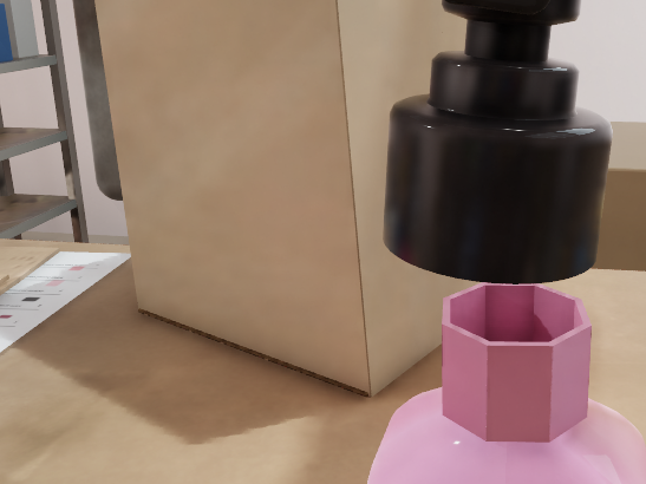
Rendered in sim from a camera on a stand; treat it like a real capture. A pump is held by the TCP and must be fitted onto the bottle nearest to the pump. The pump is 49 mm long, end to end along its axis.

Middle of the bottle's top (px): (514, 311)
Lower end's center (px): (488, 241)
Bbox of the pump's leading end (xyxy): [383, 209, 595, 284]
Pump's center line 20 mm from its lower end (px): (499, 123)
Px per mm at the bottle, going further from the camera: 2.3
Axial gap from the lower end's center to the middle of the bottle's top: 19.8 mm
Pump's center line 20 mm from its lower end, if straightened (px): (489, 123)
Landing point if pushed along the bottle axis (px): (487, 349)
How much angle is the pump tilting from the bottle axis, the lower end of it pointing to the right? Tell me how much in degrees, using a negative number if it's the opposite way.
-4
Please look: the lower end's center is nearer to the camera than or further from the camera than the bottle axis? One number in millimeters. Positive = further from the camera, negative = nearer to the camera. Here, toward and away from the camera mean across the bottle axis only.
-15.5
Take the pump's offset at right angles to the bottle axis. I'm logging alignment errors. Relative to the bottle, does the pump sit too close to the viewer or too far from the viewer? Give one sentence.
It sits too close to the viewer.
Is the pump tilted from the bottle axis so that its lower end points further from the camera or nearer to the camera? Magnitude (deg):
1° nearer
